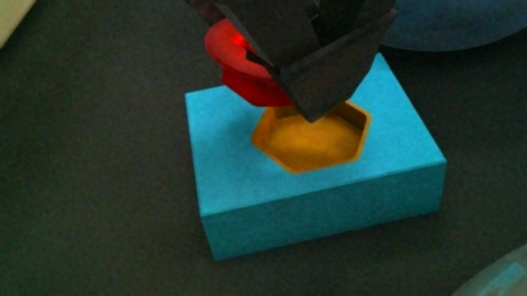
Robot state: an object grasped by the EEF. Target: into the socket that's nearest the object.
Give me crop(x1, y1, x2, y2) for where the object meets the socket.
crop(130, 0, 400, 270)
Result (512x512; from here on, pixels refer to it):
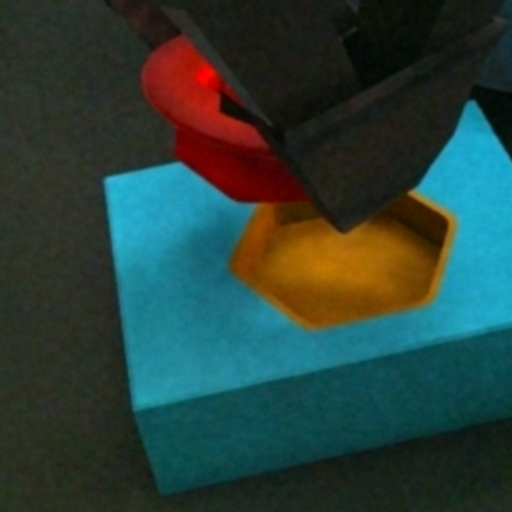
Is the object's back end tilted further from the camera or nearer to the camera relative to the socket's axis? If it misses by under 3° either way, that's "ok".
Further
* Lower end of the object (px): x=269, y=157
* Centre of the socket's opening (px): x=343, y=243
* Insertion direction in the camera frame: [0.12, 0.71, 0.70]
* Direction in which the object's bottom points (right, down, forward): [-0.11, 0.79, 0.60]
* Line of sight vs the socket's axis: 47°
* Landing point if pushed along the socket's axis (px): x=281, y=247
